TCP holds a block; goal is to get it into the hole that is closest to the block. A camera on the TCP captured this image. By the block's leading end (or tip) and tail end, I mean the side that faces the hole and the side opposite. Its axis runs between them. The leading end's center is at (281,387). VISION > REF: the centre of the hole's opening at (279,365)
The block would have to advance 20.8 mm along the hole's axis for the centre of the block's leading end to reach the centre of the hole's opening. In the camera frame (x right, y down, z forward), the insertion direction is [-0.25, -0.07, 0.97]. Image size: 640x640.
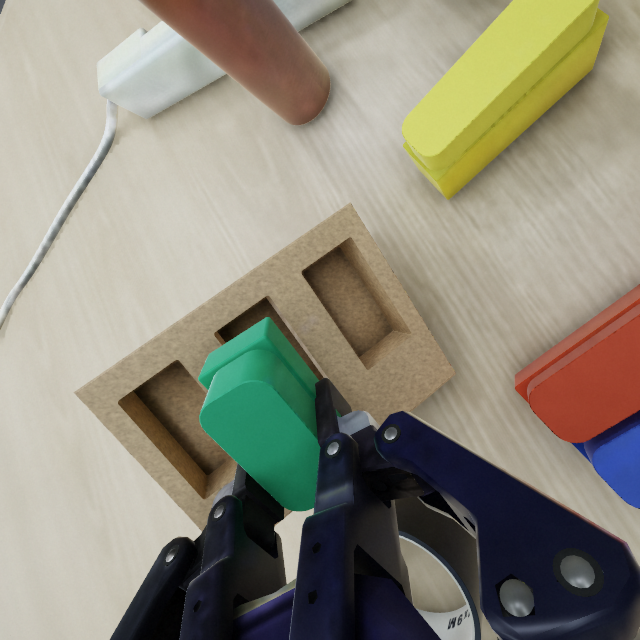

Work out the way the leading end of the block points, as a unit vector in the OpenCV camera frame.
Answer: [-0.08, -0.40, 0.91]

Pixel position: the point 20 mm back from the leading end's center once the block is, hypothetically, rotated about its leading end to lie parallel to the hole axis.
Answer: (289,401)

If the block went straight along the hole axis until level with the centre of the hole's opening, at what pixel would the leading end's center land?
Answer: (275,376)

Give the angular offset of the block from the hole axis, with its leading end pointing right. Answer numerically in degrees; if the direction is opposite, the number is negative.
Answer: 9

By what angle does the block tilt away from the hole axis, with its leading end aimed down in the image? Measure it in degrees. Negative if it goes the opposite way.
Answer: -19

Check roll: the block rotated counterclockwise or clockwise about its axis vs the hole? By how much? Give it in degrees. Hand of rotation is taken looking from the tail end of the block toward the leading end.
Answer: 1 degree counterclockwise

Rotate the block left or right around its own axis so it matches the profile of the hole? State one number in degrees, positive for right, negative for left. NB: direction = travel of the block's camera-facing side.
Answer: 1

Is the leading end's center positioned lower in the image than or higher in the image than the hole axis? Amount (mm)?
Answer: 5.9 mm lower

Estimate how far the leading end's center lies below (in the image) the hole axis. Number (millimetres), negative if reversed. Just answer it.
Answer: 5.9
